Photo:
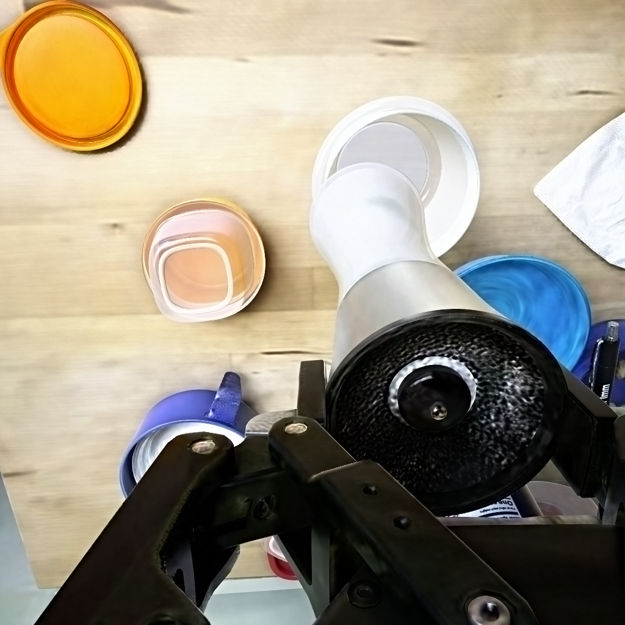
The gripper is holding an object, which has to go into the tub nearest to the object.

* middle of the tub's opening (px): (402, 194)
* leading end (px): (366, 220)
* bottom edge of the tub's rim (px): (397, 267)
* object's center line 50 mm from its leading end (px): (377, 251)
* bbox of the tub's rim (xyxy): [326, 113, 477, 267]
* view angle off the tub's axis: 18°
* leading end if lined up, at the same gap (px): (403, 196)
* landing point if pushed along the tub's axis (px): (365, 218)
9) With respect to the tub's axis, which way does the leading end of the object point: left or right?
right
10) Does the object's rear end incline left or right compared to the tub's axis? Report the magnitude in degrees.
left, 2°
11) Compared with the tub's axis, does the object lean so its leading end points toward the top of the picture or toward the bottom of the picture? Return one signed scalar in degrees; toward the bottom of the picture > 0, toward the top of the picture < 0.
-1
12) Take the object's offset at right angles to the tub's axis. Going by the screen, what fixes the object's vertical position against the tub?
Bring it higher
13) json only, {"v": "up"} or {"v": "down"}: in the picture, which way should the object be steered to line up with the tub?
{"v": "up"}
